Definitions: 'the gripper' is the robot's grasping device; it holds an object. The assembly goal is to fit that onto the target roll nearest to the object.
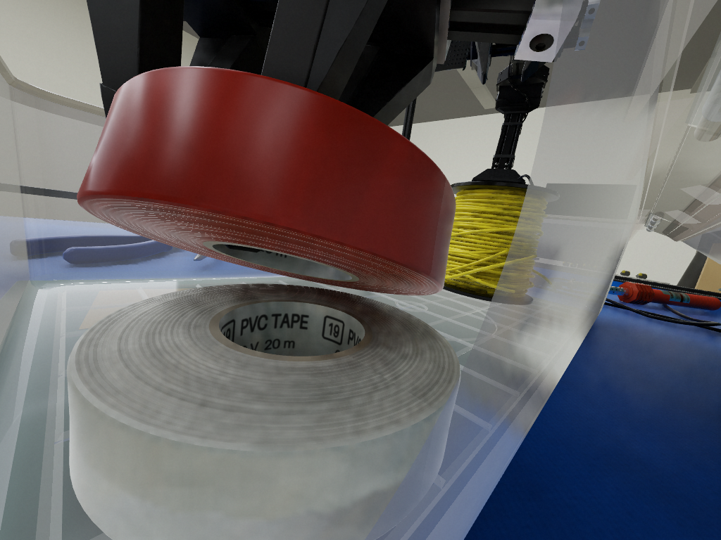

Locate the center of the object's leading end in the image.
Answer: [286, 265]
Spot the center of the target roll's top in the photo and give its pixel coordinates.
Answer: [296, 322]
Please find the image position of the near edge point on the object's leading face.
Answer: [292, 230]
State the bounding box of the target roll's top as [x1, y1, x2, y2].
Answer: [66, 283, 462, 451]
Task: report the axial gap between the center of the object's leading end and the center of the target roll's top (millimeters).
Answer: 12.3 mm
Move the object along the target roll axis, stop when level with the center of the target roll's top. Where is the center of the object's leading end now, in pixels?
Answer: [281, 314]
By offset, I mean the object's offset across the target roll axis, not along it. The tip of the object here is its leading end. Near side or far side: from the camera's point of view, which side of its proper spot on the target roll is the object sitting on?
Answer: Far side
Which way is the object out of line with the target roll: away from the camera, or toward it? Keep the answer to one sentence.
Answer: It is out of line away from the camera.
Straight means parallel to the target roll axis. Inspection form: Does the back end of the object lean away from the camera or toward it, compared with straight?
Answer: The back end leans 16.7° away from the camera.
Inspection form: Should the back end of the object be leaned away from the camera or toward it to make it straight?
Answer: The back end should be leaned 16.7° toward the camera.
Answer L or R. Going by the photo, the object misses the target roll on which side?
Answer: L
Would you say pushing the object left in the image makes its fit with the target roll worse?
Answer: Yes
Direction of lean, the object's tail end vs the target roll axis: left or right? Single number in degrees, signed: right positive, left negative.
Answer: 7.0
